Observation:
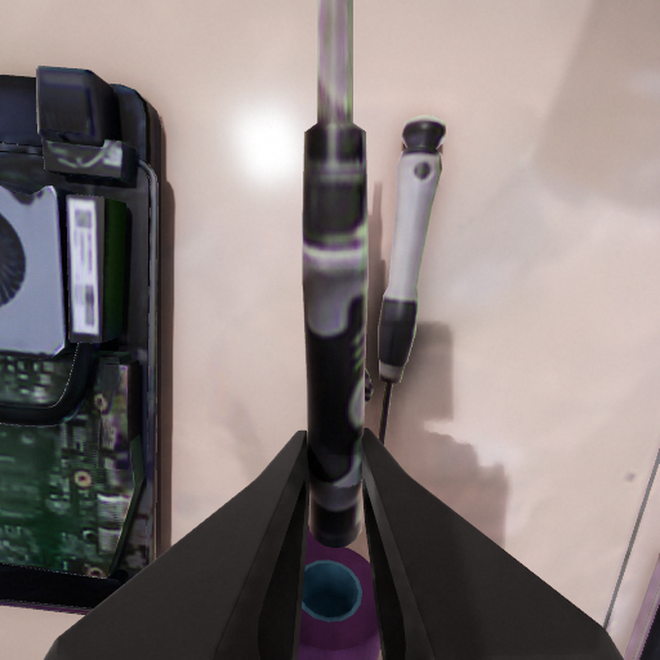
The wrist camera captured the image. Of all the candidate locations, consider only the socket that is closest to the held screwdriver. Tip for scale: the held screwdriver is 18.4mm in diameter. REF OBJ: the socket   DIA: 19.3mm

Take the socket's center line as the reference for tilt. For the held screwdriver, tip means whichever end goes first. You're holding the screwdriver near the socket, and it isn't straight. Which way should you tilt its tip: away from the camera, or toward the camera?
toward
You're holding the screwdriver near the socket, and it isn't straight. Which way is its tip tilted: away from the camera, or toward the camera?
away
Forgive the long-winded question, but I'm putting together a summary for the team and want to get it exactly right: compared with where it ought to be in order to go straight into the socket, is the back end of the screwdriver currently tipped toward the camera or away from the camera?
Toward
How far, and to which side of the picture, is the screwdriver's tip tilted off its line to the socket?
5° to the right
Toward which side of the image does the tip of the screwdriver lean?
Right
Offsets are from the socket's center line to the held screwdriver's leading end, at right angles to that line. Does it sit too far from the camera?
Yes.
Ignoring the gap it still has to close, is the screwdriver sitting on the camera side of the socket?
No
